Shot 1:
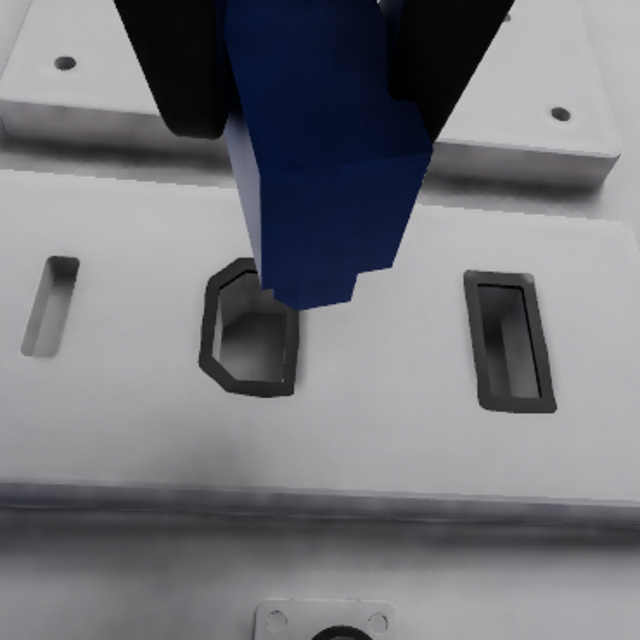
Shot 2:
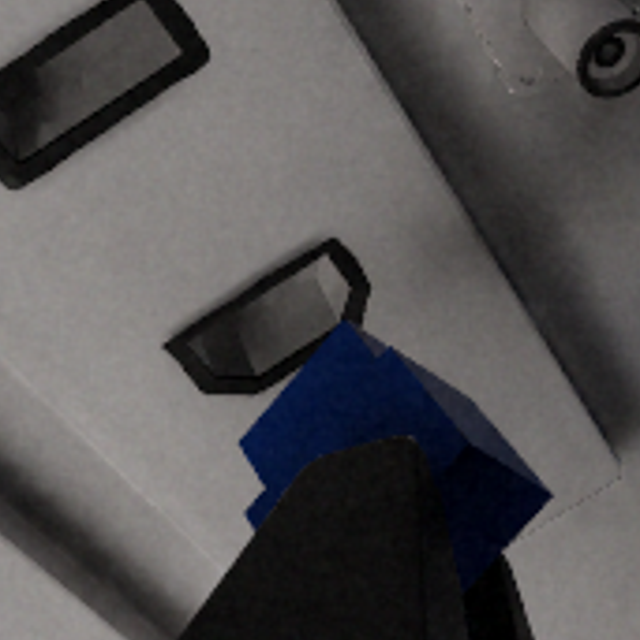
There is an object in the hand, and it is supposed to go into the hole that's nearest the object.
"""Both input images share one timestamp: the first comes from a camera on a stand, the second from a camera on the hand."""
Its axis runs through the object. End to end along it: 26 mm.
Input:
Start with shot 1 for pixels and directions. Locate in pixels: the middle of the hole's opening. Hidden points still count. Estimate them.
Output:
[251, 322]

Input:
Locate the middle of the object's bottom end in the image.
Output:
[297, 243]

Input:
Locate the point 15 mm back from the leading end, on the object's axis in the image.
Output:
[304, 150]

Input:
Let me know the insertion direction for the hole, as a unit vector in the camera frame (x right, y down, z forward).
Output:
[-0.11, 0.48, 0.87]

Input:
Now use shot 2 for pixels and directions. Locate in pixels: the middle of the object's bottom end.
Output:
[318, 397]

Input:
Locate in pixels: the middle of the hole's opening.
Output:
[277, 327]

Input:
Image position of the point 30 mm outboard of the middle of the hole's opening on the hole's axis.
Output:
[355, 505]

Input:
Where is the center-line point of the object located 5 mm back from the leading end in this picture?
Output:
[338, 425]

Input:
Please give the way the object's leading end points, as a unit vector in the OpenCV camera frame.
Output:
[-0.41, -0.55, 0.73]

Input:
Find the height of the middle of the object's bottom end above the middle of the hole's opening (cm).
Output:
1.99

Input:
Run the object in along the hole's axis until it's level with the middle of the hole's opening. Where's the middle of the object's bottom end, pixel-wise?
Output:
[268, 286]

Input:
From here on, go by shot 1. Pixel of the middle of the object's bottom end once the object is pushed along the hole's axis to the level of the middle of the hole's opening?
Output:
[289, 337]

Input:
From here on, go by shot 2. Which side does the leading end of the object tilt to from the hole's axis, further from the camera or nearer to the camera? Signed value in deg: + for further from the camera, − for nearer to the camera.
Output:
1.1

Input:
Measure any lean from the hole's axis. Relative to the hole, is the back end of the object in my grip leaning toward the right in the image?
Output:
Yes

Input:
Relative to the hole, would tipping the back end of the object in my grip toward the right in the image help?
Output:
No

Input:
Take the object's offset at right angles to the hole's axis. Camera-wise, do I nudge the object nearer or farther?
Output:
farther

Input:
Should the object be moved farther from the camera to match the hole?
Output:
Yes

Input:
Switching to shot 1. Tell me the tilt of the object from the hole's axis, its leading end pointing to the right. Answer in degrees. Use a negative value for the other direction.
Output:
0.6
